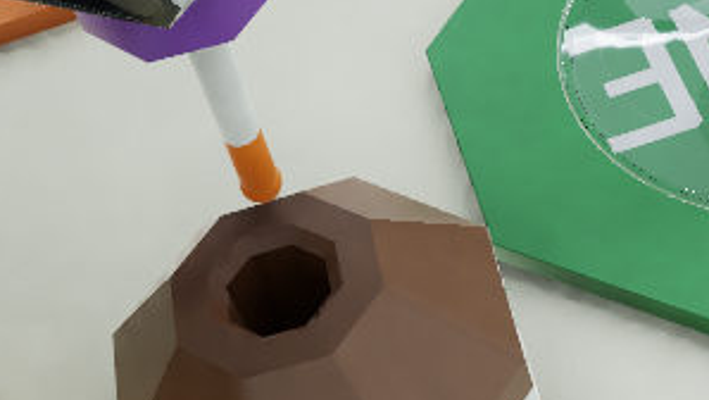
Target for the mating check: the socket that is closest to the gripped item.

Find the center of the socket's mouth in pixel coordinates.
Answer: [273, 281]
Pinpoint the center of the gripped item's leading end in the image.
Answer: [265, 193]
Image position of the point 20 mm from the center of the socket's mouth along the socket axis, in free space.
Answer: [211, 156]
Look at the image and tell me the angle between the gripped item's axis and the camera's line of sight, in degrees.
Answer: 35°
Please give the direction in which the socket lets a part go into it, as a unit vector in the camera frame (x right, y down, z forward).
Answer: [0.35, 0.62, 0.70]
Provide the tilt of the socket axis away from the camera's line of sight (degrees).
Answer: 41°
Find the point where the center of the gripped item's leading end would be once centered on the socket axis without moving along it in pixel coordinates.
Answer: [267, 269]
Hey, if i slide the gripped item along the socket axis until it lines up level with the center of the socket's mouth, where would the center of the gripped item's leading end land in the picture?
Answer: [271, 205]
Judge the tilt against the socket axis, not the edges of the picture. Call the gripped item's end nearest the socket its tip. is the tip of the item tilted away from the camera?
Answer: yes
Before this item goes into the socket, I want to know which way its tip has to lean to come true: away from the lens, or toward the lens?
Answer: Toward the lens
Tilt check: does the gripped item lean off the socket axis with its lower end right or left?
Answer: left
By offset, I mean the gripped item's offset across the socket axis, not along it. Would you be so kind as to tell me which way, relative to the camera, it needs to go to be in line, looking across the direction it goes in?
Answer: Toward the camera
